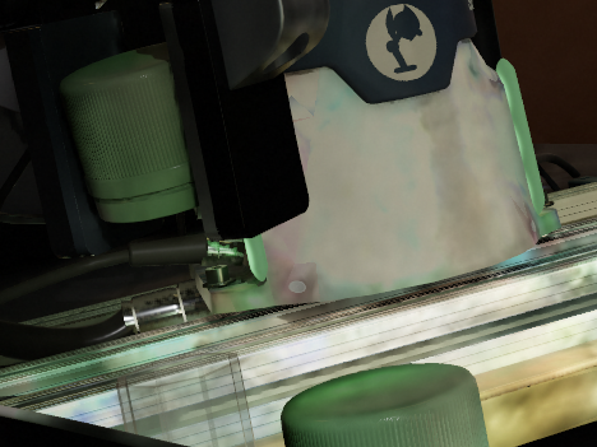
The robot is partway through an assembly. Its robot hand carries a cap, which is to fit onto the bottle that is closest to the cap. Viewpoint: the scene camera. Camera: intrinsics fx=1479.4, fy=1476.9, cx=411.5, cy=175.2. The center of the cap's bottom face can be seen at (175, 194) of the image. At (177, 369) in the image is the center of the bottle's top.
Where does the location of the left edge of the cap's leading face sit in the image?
(99, 216)
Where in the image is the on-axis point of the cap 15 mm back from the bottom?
(148, 106)
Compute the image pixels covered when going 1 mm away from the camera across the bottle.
1.3
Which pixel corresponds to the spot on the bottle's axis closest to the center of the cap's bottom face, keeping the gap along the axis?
(144, 204)
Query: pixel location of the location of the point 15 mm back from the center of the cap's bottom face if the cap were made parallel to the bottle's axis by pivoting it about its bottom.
(157, 103)
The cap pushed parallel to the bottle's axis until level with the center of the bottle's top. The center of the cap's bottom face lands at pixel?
(206, 353)
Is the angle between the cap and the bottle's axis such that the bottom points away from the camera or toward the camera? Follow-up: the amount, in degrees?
9 degrees away
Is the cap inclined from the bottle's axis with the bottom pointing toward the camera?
No
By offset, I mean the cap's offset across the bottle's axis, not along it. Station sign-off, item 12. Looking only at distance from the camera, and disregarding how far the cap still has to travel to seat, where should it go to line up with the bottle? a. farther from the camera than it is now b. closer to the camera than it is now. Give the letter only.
b
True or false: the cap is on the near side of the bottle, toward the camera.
False
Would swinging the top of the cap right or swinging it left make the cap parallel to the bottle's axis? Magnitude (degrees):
6 degrees right
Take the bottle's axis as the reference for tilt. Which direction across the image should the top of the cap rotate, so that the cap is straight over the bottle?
Right
